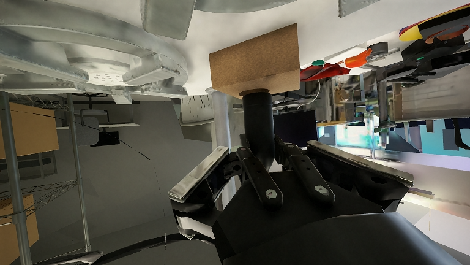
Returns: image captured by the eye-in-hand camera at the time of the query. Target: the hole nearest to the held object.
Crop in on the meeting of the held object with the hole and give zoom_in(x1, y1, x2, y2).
zoom_in(210, 80, 320, 190)
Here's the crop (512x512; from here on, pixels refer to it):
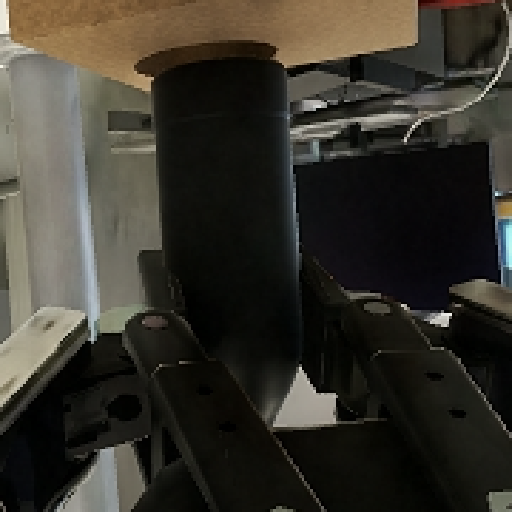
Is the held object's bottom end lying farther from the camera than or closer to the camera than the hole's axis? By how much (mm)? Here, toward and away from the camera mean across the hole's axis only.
Hard to tell from this view: probably between 6.0 mm closer and 7.0 mm farther. I'd look again from closer, or from another side.
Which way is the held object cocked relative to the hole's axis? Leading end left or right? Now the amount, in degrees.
1° right
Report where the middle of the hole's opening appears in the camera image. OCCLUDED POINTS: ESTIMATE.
(204,60)
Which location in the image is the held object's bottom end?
(217,72)
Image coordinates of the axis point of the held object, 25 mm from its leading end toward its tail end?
(224,179)
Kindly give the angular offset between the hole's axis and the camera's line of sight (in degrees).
78
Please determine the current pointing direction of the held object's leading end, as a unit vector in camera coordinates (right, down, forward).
[-0.07, -1.00, -0.02]
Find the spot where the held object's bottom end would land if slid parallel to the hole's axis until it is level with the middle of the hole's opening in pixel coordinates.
(215,55)
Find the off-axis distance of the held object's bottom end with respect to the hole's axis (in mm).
4.7
